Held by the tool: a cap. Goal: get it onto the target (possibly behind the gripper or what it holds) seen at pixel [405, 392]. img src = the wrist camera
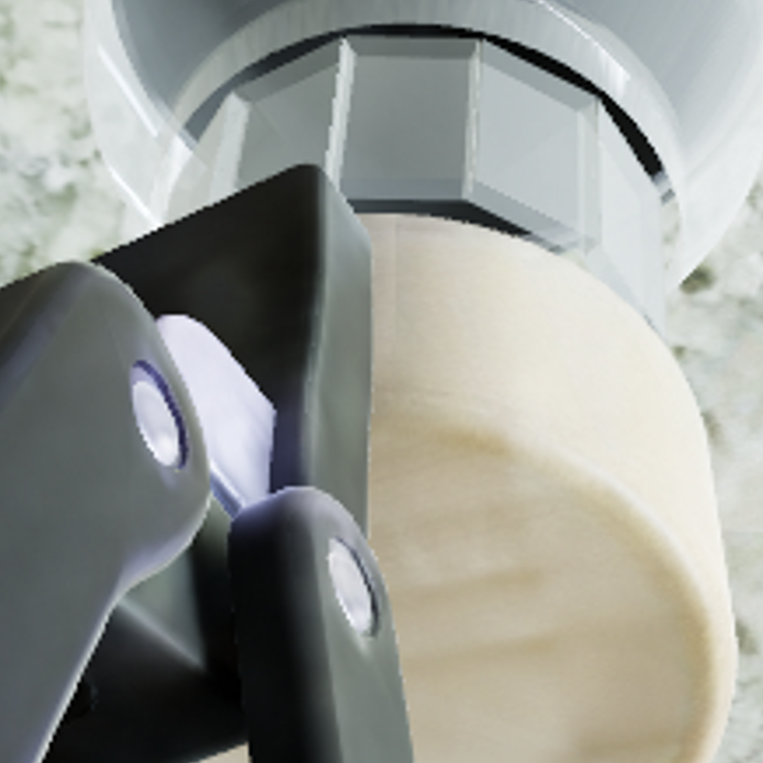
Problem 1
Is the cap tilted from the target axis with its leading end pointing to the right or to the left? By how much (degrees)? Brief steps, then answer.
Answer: Leading end at (378, 482)
10 mm back along its center line: (377, 570)
If it were straight, that would be at (370, 574)
The difference has a component of 6.6 px to the right
At about 13.88 px/mm, that's 6.6 / 13.88 = 0.5 mm
Its tail end leans asin(0.5 / 10) = 3° that way, so its leading end points to the left
So: 3° left
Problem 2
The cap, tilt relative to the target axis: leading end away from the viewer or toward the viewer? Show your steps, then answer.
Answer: If it were straight, the cap would be seen about 41° from end-on
It's seen about 39° from end-on
Its tail end leans 41 - 39 = 2° toward the viewer, so its leading end points away from the viewer
So: away
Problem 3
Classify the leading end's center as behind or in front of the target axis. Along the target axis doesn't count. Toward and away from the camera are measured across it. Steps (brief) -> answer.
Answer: Leading end at (378, 482), target at (405, 392)
Gap along the axis ≈ 15.1 mm
Pushed straight on, it lands at (390, 357)
Its miss has a component of 33.2 px toward the viewer
Scale that way ≈ 9.69 px/mm
Offset = 33.2 / 9.69 = 3.4 mm
So: in front
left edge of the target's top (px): (138, 369)
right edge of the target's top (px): (671, 415)
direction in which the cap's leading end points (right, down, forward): [0.00, -0.56, 0.83]
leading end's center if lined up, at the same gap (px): (395, 518)
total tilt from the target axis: 4°
